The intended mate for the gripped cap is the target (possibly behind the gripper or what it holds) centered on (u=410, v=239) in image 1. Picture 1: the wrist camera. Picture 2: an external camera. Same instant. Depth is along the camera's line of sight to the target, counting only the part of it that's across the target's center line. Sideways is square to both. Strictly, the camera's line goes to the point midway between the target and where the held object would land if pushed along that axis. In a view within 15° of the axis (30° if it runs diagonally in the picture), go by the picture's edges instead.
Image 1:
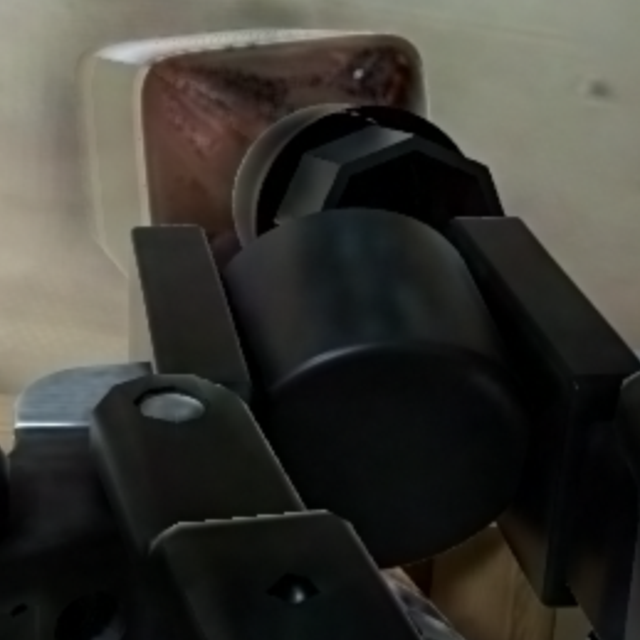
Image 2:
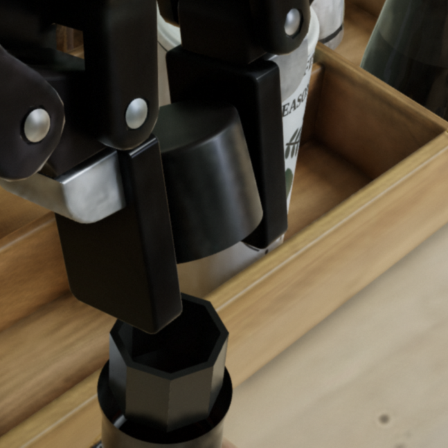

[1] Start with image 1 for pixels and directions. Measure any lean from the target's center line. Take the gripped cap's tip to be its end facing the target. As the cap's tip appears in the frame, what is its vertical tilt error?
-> Tip tilted up
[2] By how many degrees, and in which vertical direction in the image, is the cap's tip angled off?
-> 25° up
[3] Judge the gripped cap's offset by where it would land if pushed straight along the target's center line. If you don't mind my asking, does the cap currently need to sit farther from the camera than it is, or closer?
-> farther
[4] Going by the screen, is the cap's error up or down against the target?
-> The error is down on the screen.
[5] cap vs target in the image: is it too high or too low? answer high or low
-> low
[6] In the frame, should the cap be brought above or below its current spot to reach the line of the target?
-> Above
